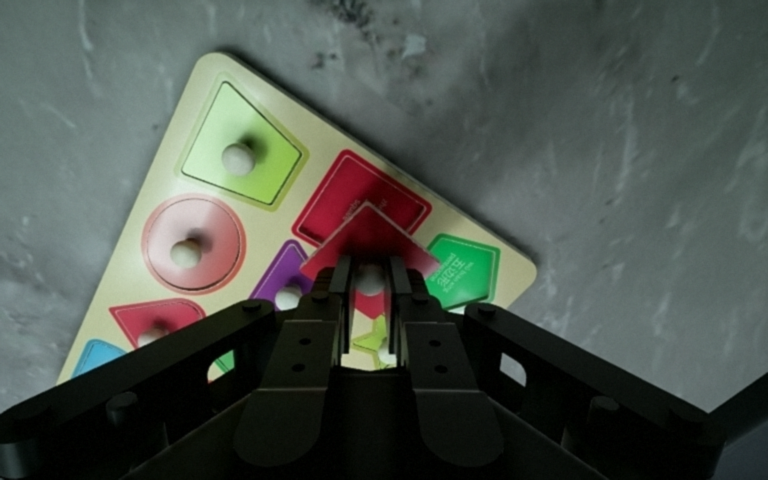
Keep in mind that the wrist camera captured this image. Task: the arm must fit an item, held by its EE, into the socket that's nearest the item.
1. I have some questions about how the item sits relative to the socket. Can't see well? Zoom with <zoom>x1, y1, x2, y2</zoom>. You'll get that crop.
<zoom>240, 90, 530, 380</zoom>
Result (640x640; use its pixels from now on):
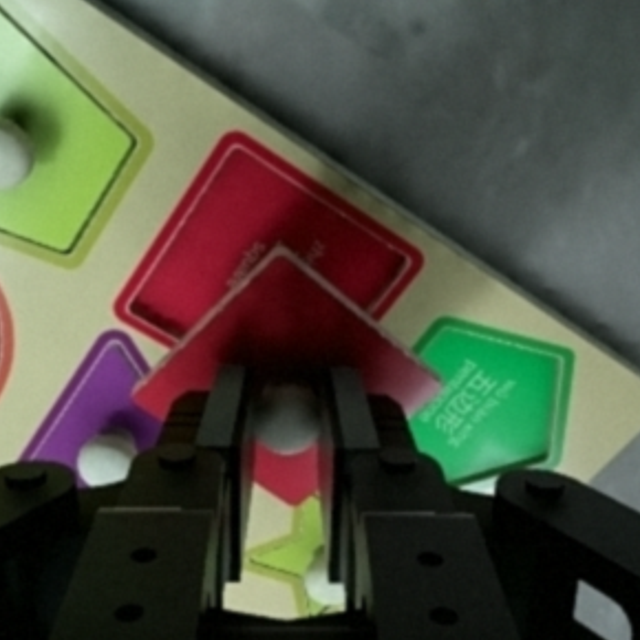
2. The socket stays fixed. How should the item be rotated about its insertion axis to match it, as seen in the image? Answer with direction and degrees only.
counterclockwise 9 degrees
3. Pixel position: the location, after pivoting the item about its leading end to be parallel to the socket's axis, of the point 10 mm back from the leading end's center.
(287, 412)
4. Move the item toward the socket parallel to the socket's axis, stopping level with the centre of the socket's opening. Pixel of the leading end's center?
(289, 324)
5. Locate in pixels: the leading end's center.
(288, 383)
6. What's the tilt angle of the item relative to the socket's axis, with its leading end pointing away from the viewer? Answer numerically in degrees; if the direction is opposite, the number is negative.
-5
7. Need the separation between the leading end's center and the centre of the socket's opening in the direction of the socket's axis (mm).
24
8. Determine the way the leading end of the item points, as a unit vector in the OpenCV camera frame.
[-0.02, -0.54, 0.84]
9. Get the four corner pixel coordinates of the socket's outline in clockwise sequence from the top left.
(234, 143), (412, 260), (294, 407), (124, 310)
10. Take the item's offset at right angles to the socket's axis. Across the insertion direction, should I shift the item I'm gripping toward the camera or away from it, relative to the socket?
I should shift it toward the camera.
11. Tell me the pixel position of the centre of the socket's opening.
(266, 285)
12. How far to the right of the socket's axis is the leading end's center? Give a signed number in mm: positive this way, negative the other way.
5
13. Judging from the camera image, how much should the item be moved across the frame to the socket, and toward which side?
5 mm toward the left
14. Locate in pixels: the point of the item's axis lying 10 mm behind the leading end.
(287, 416)
